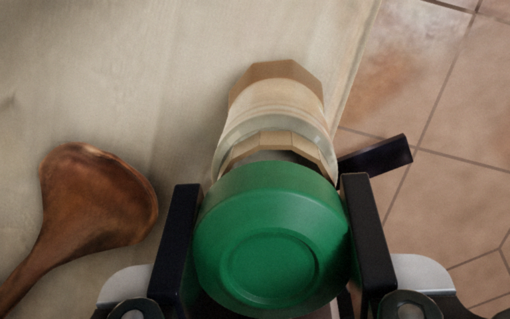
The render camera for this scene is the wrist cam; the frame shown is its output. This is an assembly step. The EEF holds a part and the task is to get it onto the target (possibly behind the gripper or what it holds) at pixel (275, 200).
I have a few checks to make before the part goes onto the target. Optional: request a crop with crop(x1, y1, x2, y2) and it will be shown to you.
crop(150, 60, 390, 300)
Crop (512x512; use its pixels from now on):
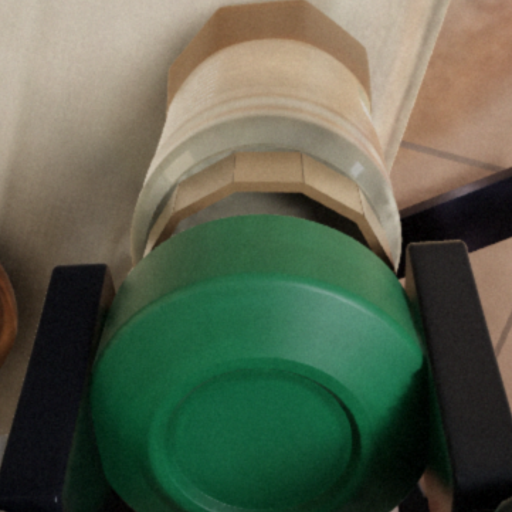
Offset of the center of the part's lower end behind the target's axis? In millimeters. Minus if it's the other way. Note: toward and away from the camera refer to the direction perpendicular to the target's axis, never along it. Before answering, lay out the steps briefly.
Leading end at [260, 351], target at [267, 299]
Gap along the axis ≈ 8.0 mm
Pushed straight on, it lands at [261, 320]
Its miss has a component of 21.4 px away from the viewer
Scale that way ≈ 6.41 px/mm
Offset = 21.4 / 6.41 = 3.3 mm
So: +3.3
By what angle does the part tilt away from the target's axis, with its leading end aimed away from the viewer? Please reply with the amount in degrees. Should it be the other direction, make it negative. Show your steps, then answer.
Leading end at [260, 351]
10 mm back along its center line: [260, 400]
If it were straight, that would be at [260, 396]
The difference has a component of 5.0 px away from the viewer
At about 6.99 px/mm, that's 5.0 / 6.99 = 0.7 mm
Its tail end leans asin(0.7 / 10) = 4° that way, so its leading end points toward the viewer
So: -4
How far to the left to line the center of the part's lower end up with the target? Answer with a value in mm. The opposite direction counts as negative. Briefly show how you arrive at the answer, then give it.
Leading end at [260, 351], target at [267, 299]
Gap along the axis ≈ 8.0 mm
Pushed straight on, it lands at [261, 320]
Its miss has a component of 5.8 px to the left
Scale that way ≈ 7.32 px/mm
Offset = 5.8 / 7.32 = 0.8 mm
So: -0.8
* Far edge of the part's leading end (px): [260, 471]
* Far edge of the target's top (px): [266, 407]
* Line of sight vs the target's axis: 29°
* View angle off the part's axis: 36°
